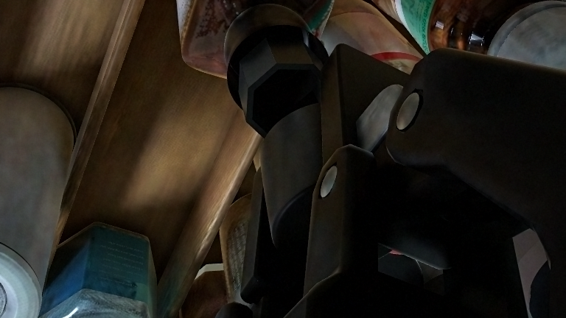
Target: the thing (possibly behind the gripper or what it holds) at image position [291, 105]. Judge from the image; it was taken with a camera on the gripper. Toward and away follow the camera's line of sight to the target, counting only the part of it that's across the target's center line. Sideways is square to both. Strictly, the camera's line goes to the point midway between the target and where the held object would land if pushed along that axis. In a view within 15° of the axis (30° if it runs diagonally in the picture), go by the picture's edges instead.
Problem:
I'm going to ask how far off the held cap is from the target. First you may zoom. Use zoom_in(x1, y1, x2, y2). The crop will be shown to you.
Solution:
zoom_in(210, 68, 460, 318)
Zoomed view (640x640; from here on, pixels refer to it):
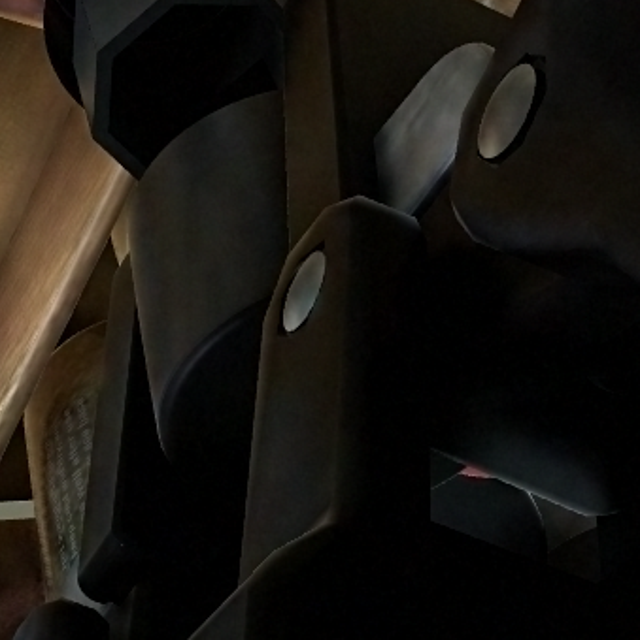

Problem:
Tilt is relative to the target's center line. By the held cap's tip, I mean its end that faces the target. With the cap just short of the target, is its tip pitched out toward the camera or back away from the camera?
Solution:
Out toward the camera

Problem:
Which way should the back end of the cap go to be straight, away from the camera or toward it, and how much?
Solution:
Toward the camera, 12 degrees.

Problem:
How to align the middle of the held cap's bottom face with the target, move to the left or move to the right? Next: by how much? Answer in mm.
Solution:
left, 2.6 mm

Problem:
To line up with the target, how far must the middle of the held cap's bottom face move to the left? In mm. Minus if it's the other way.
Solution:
2.6

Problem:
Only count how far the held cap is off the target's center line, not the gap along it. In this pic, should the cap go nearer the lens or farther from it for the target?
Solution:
Nearer

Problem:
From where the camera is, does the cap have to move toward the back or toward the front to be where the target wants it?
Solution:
front

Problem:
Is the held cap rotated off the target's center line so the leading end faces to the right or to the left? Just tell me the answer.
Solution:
right

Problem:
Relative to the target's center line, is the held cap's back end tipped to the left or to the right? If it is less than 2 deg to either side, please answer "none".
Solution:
left

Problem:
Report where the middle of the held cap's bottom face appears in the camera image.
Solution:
(290, 214)

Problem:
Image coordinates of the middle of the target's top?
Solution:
(207, 96)

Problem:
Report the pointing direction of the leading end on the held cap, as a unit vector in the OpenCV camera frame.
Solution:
[-0.16, -0.69, 0.71]

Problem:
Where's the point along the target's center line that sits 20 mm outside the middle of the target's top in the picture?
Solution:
(253, 210)

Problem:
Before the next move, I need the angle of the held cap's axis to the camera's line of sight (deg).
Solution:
45 deg

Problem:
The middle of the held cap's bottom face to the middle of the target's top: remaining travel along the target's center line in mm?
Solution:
19.6 mm

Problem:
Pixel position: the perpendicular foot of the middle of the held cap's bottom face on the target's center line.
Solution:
(252, 207)

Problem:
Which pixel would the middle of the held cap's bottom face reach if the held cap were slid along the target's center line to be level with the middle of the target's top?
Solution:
(242, 103)
